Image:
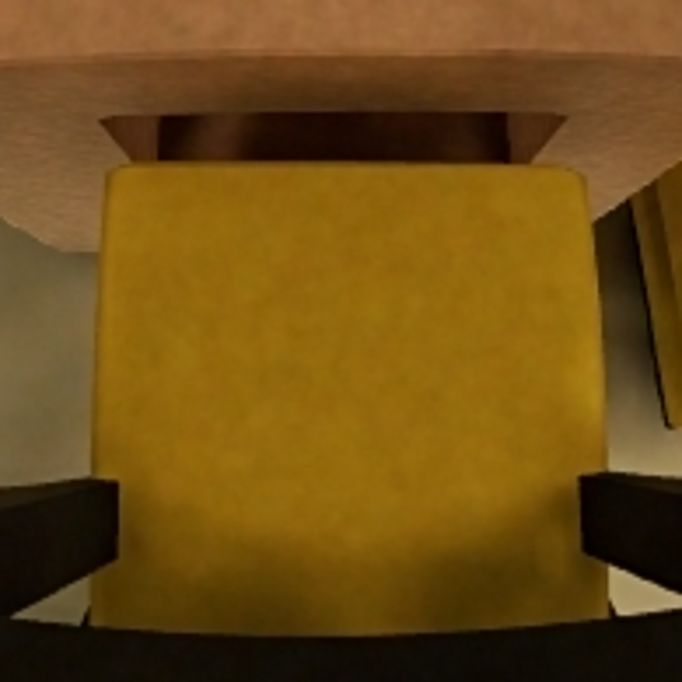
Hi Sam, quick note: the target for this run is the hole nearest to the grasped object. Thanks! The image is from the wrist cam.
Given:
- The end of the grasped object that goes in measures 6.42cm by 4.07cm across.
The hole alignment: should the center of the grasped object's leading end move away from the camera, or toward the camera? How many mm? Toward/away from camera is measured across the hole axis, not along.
Away, 2 mm
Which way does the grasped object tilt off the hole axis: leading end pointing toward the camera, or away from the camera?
Away
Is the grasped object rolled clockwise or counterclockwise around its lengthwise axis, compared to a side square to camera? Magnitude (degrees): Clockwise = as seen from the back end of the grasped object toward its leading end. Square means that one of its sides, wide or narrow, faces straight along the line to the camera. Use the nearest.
Clockwise, 1°
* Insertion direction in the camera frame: [-0.02, -0.98, 0.21]
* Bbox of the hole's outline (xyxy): [94, 112, 572, 191]
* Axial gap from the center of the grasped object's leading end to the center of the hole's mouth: 8 mm
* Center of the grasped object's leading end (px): (345,202)
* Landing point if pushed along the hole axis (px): (344,153)
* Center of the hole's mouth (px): (333,156)
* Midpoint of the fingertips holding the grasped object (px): (347,511)
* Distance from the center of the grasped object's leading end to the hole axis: 2 mm
